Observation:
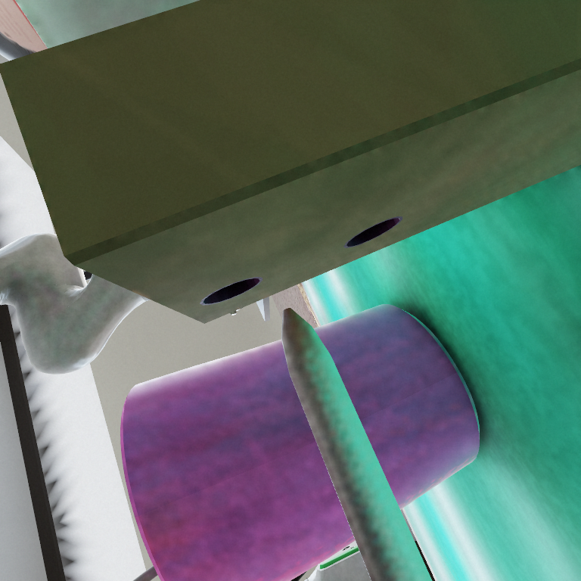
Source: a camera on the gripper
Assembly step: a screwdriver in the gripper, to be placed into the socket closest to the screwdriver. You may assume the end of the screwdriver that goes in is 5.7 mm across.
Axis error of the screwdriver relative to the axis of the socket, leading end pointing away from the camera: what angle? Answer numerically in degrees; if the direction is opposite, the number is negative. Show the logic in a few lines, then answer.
If it were straight, the screwdriver would be seen about 84° from end-on
It's seen about 71° from end-on
Its rear end leans 84 - 71 = 13° nearer to the camera, so its leading end points further from the camera
Answer: 13
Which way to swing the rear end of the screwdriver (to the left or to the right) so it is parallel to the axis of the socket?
Right
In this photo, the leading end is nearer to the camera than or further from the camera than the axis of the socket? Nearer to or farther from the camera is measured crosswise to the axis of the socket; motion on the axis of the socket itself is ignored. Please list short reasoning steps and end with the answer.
Leading end at (286, 309), socket at (232, 291)
Gap along the axis ≈ 5.9 mm
Pushed straight in, it lands at (269, 270)
Its miss has a component of 4.4 px nearer to the camera
Scale that way ≈ 1.5 px/mm
Offset = 4.4 / 1.5 = 2.9 mm
Answer: Nearer
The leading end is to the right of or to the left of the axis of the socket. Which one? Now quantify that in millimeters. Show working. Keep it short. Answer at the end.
Leading end at (286, 309), socket at (232, 291)
Gap along the axis ≈ 5.9 mm
Pushed straight in, it lands at (269, 270)
Its miss has a component of 42.7 px to the right
Scale that way ≈ 7.16 px/mm
Offset = 42.7 / 7.16 = 6.0 mm
Answer: 6.0 mm right
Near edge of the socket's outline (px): (227, 285)
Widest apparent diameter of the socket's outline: 60 px
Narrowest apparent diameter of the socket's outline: 12 px
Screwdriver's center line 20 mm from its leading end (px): (351, 462)
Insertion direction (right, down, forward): [-0.40, -0.91, 0.14]
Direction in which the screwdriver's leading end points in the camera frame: [-0.37, -0.86, 0.36]
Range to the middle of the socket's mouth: 5.3 cm
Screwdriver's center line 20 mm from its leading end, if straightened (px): (349, 454)
